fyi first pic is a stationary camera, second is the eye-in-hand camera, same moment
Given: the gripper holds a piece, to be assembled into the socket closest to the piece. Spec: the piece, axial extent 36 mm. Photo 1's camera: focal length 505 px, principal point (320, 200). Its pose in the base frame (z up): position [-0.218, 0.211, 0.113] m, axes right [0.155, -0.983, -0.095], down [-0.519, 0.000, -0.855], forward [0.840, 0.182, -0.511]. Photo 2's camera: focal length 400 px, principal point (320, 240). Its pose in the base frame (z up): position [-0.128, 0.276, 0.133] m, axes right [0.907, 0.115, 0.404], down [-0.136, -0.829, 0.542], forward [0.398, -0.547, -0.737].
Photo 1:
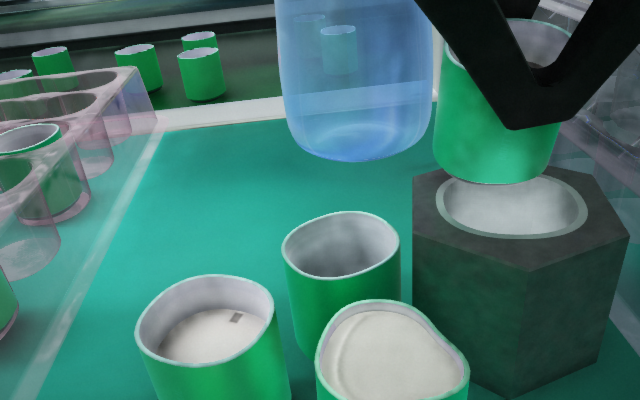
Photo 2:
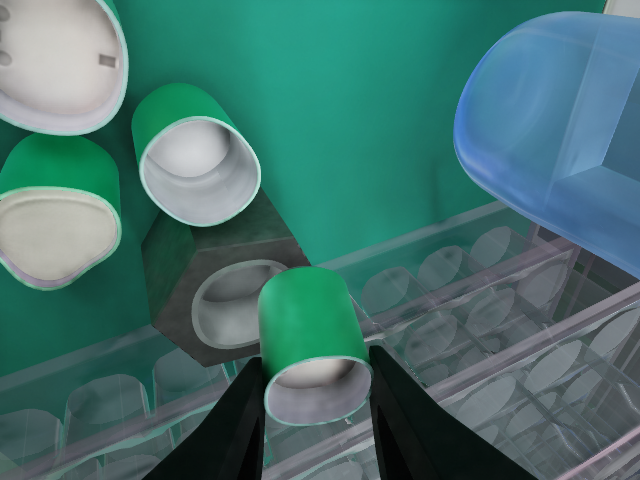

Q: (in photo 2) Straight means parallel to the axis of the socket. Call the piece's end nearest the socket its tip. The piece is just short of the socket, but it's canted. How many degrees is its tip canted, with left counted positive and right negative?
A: -14°
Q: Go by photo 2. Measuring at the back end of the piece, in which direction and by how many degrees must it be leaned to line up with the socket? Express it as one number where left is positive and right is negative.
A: -14°
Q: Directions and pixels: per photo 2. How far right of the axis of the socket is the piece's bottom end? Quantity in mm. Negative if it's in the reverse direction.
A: +17
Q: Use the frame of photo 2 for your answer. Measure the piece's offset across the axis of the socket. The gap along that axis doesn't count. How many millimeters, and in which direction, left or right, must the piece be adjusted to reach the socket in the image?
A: 17 mm, left
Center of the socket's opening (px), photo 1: (508, 200)
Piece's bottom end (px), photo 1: (486, 161)
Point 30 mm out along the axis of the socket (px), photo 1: (520, 87)
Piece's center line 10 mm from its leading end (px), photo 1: (492, 132)
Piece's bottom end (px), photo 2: (301, 293)
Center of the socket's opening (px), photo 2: (246, 306)
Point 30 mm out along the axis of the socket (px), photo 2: (278, 383)
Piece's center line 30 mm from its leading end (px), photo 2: (316, 375)
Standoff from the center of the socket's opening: 3 mm
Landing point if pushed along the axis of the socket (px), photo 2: (297, 288)
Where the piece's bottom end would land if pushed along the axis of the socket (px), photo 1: (485, 170)
